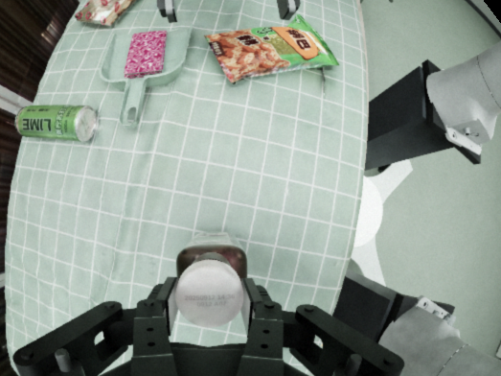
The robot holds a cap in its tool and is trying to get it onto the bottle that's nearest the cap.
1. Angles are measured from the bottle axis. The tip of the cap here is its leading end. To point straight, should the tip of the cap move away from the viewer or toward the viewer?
away
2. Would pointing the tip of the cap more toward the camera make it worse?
Yes
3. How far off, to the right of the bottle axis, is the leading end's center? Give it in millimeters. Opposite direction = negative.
0.4
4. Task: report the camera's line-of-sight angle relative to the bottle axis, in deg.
17 degrees
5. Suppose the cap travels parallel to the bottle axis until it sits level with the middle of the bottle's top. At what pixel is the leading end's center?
[210, 282]
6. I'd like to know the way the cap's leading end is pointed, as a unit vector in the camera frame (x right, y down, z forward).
[-0.01, -0.11, 0.99]
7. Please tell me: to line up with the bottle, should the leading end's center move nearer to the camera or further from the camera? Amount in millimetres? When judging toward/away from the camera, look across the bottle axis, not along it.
nearer, 0.3 mm
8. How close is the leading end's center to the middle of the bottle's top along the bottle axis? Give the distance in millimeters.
17.4 mm
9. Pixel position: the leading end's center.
[209, 289]
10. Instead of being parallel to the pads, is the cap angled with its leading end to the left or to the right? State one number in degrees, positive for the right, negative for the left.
0
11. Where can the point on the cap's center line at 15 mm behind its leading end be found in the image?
[209, 299]
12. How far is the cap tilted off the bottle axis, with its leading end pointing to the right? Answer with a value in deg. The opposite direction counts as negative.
-2
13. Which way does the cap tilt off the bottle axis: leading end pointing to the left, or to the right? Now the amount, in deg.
left, 2 degrees
